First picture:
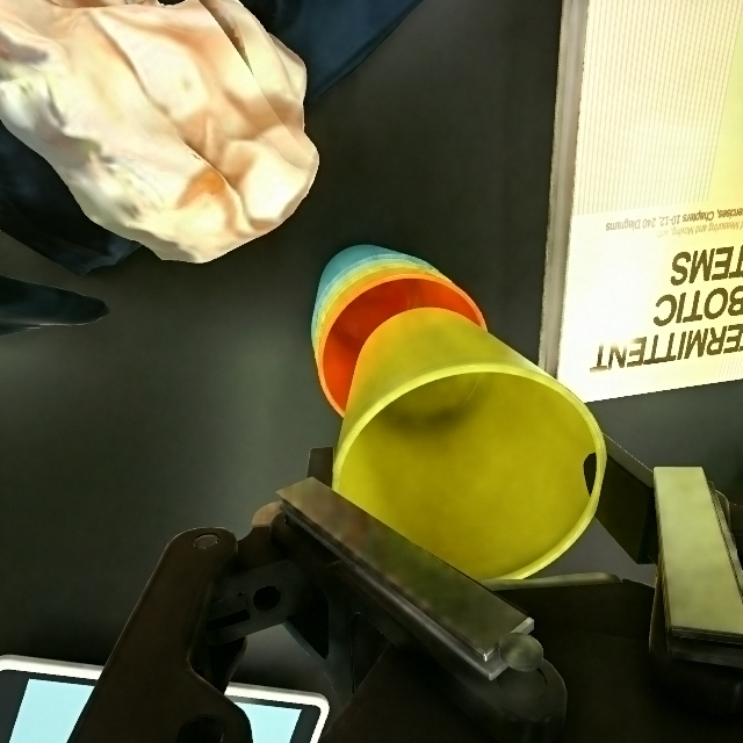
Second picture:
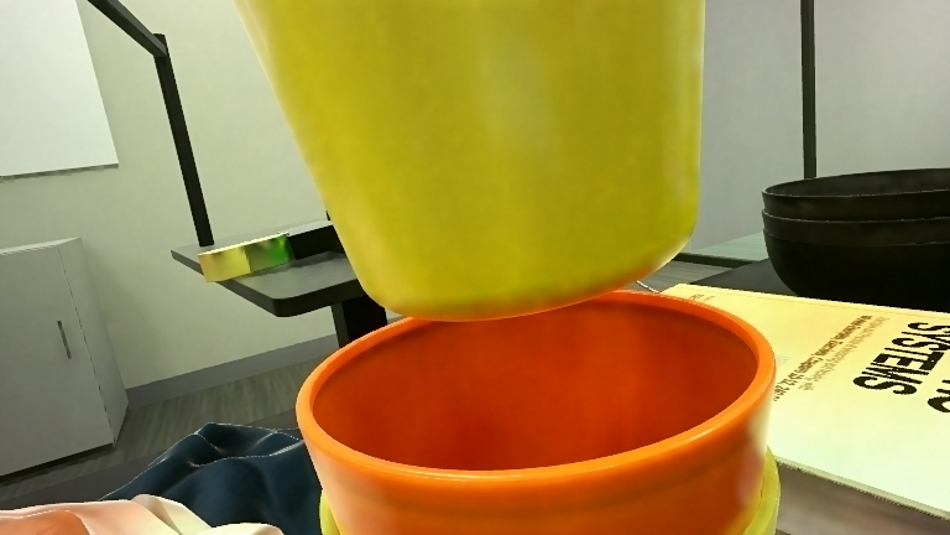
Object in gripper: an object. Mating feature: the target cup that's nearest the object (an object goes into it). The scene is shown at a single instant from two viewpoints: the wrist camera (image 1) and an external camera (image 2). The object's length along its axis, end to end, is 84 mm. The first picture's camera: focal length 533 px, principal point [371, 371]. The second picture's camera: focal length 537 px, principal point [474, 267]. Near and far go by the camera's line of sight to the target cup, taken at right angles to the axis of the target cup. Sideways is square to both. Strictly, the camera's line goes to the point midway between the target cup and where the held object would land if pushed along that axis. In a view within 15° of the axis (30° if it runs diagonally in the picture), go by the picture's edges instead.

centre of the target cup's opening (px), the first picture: [405, 360]
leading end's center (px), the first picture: [422, 368]
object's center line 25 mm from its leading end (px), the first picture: [433, 395]
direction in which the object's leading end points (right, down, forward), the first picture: [-0.07, -0.41, 0.91]
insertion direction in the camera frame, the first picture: [-0.17, -0.40, 0.90]
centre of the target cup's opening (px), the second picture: [523, 348]
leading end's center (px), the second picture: [527, 267]
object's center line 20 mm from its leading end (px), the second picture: [504, 155]
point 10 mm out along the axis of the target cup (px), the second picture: [516, 293]
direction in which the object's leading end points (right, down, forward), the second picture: [0.22, 0.94, 0.25]
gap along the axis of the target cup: 13.5 mm
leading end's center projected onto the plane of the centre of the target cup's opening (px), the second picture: [536, 339]
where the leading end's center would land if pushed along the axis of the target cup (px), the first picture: [415, 356]

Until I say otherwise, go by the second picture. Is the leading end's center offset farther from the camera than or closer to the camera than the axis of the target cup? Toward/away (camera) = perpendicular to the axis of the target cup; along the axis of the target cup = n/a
farther

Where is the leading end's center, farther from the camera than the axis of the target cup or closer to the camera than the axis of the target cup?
farther

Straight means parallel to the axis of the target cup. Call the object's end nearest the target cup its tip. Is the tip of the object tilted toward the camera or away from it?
away

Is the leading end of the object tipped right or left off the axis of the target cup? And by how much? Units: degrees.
4° right

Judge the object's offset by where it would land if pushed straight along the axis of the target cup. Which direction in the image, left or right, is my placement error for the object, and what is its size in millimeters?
Right, 2.5 mm

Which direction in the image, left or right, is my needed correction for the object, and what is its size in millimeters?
Left, 2.5 mm
